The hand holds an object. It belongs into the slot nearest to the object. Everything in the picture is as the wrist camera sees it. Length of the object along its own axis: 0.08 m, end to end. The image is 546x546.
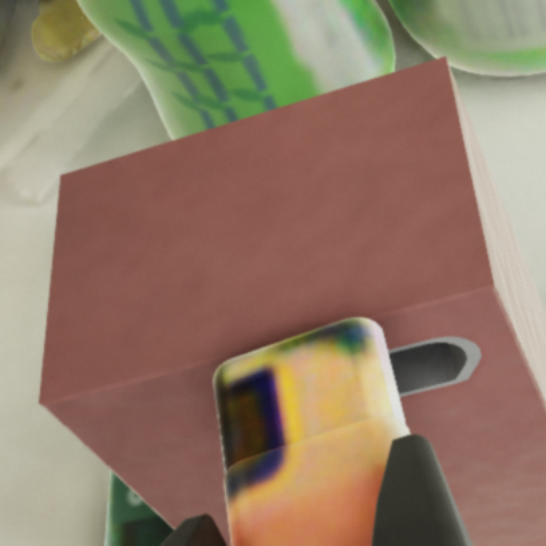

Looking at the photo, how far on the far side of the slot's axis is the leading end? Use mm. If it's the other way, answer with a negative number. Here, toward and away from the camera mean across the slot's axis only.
-12.0

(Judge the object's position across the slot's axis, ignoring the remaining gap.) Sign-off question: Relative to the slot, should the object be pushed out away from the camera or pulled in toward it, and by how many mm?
Out away from the camera, 12.0 mm

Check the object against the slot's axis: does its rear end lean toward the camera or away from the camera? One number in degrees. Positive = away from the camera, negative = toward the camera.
-1

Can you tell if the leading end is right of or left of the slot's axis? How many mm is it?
left, 10.5 mm
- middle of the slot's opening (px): (382, 377)
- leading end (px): (298, 354)
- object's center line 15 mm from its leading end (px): (318, 461)
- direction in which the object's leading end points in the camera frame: [-0.15, -0.72, 0.68]
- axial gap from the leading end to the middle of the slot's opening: 2.9 mm
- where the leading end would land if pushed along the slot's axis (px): (297, 334)
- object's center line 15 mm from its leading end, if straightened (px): (306, 464)
